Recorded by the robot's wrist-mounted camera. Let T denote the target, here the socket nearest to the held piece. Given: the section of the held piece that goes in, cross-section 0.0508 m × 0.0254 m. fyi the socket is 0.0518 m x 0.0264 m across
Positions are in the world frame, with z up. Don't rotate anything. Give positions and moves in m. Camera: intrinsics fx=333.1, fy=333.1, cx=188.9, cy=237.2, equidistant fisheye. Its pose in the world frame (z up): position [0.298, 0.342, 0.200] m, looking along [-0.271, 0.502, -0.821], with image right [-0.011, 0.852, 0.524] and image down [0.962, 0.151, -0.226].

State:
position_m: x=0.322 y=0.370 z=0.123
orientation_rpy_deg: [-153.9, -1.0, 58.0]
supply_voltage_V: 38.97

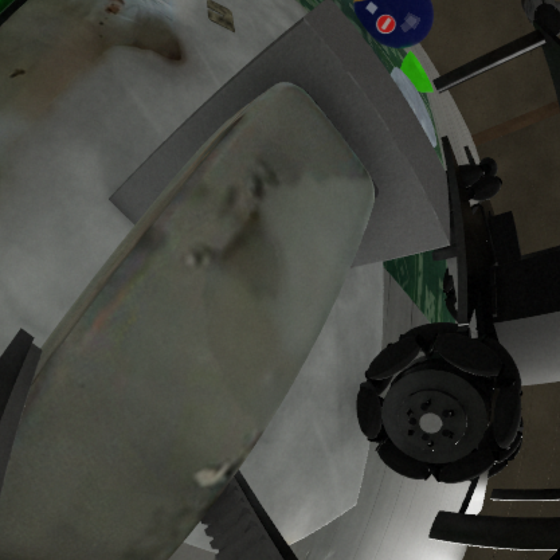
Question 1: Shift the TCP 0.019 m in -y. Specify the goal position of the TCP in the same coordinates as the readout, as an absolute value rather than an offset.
x=0.322 y=0.351 z=0.123
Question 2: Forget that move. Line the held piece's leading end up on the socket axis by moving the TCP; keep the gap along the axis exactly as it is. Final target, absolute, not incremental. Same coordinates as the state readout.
x=0.325 y=0.375 z=0.118
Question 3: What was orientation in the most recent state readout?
[-153.9, -1.0, 58.0]
